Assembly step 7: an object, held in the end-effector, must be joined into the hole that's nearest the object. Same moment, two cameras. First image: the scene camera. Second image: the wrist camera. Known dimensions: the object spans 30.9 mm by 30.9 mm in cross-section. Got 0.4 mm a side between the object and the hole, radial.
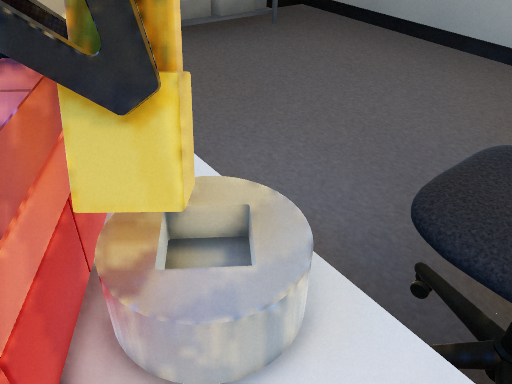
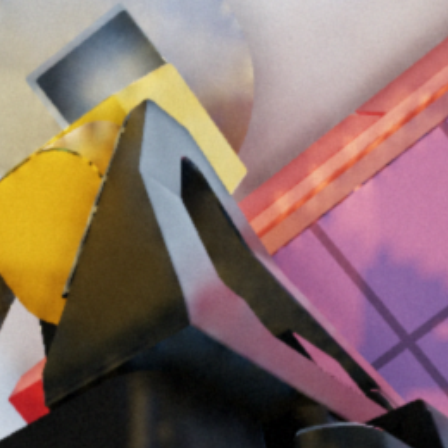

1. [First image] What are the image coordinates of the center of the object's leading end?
[141, 196]
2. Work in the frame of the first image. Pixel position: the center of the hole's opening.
[206, 233]
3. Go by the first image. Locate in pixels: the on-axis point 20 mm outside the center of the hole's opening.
[203, 186]
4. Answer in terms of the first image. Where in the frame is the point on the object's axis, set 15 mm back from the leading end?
[137, 149]
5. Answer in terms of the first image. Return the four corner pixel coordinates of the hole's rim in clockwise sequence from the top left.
[164, 206], [249, 204], [256, 265], [154, 269]
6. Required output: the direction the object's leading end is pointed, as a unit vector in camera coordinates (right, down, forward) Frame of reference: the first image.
[0.00, 0.96, 0.28]
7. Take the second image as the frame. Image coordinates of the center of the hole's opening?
[109, 89]
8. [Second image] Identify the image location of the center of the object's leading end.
[157, 151]
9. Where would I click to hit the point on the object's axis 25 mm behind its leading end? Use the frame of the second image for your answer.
[121, 183]
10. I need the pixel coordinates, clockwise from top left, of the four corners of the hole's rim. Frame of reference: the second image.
[23, 78], [120, 1], [197, 100], [99, 176]
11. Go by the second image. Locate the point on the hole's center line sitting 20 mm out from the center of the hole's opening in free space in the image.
[102, 88]
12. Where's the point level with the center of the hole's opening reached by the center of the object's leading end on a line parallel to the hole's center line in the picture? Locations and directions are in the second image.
[159, 147]
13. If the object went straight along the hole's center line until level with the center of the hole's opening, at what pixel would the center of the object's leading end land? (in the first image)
[148, 237]
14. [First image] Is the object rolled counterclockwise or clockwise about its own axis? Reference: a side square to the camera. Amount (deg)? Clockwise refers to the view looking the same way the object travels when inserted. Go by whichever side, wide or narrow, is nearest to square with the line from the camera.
14 degrees clockwise
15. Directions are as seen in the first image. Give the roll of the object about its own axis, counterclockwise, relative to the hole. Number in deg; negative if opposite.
-3
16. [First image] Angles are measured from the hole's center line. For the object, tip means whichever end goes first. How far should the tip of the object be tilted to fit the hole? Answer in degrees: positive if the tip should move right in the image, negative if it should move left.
+3°
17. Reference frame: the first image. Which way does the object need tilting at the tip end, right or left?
Right
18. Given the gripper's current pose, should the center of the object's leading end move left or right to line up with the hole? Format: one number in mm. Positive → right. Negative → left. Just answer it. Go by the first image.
+20
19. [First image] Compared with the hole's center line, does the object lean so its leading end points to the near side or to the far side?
near side
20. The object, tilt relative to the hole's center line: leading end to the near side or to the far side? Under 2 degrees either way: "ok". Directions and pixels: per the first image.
near side
